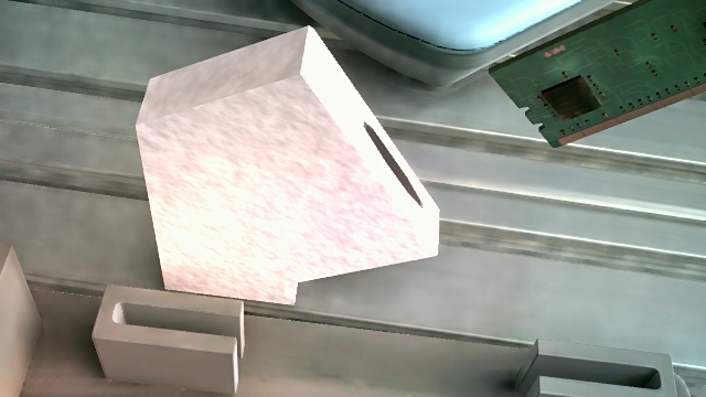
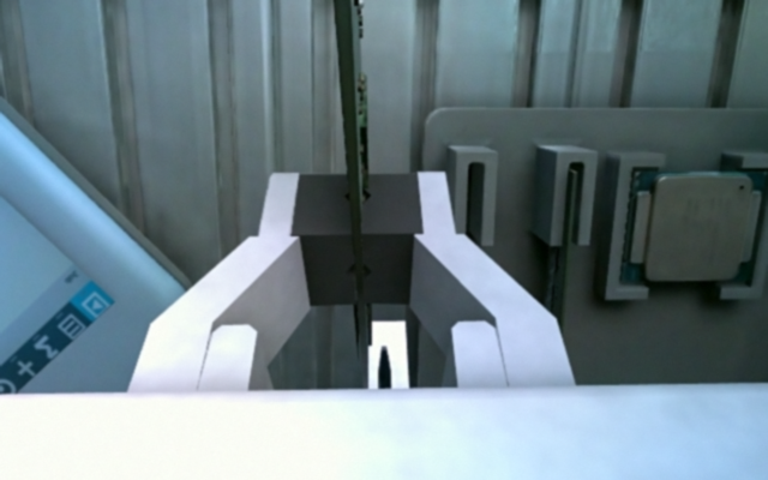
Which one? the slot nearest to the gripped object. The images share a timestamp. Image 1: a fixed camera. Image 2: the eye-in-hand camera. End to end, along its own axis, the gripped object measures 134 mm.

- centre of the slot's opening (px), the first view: [394, 167]
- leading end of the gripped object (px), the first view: [522, 110]
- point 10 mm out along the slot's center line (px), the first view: [432, 158]
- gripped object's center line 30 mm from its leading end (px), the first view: [648, 58]
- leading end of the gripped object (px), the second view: [366, 341]
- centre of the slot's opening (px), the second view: [384, 390]
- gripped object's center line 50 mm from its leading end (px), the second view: [362, 250]
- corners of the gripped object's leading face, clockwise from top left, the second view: [363, 293], [368, 293], [369, 394], [363, 394]
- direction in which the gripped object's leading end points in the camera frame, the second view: [-0.01, 0.54, 0.84]
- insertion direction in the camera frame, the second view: [-0.01, 0.69, 0.72]
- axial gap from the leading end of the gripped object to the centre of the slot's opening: 33.1 mm
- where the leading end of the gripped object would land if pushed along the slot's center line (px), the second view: [367, 396]
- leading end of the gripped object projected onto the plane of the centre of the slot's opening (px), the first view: [392, 143]

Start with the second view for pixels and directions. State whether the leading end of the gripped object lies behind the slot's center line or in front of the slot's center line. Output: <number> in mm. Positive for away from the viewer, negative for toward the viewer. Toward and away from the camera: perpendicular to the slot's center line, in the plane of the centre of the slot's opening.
-2.1

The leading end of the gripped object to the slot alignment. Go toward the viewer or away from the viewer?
away

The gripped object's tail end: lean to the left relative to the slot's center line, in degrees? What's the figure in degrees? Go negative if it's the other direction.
0

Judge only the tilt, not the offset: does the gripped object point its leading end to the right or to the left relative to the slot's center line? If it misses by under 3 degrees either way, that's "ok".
ok

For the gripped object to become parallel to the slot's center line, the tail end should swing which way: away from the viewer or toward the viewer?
away

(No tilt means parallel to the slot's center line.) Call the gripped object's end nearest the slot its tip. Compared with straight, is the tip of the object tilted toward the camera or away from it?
The tip is tilted 11° away from the camera.

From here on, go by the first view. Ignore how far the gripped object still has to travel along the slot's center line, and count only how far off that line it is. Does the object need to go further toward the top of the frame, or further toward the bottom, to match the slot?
Further toward the bottom
